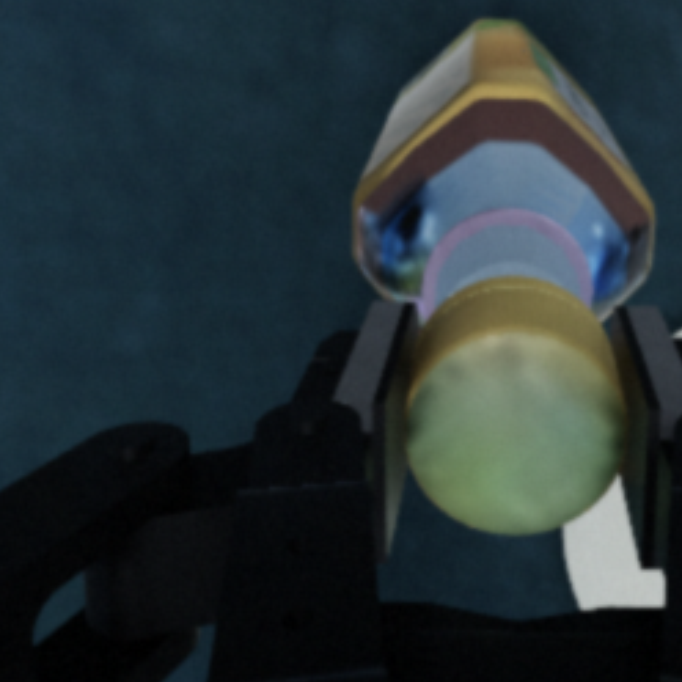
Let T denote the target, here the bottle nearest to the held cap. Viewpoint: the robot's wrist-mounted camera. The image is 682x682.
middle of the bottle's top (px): (510, 333)
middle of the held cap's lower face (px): (512, 370)
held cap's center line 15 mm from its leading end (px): (513, 415)
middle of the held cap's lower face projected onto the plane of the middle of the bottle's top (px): (510, 322)
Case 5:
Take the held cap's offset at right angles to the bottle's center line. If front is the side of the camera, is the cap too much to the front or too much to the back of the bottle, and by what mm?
Too much to the front, 2.1 mm.
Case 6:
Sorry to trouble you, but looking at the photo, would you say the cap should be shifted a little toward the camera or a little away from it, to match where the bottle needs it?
away
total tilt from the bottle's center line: 1.1°
